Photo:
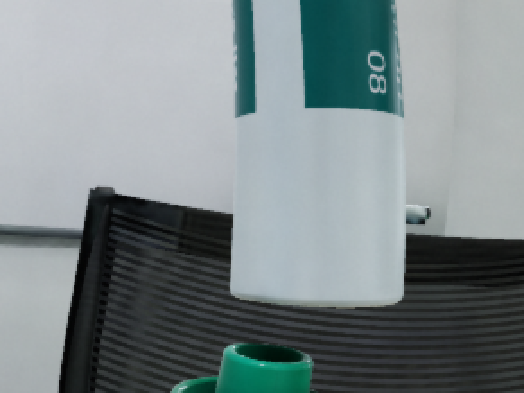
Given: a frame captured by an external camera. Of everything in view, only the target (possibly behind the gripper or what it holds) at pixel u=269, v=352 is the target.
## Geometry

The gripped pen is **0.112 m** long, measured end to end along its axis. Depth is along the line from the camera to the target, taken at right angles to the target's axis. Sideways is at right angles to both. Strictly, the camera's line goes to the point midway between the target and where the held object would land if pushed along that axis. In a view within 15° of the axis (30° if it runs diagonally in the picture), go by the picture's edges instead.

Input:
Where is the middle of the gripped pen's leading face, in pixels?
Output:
x=316, y=299

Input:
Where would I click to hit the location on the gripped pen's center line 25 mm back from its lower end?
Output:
x=316, y=52

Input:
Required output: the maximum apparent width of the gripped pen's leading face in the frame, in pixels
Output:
172 px

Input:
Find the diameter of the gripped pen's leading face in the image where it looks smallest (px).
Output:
15 px

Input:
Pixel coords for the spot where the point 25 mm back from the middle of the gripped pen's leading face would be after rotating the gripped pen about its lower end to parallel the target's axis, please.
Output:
x=336, y=49

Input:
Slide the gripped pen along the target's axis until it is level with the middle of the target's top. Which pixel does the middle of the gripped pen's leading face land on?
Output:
x=308, y=350

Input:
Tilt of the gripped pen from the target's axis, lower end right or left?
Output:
right

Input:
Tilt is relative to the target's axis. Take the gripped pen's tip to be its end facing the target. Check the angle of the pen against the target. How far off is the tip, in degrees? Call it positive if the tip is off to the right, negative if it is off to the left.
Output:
+5°

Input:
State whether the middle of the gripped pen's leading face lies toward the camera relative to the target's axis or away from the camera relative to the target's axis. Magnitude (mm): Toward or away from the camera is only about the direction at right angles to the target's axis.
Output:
away, 3.5 mm

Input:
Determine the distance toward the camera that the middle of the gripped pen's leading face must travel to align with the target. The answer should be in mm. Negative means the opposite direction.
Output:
3.5

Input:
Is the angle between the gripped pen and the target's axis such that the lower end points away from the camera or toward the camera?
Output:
toward
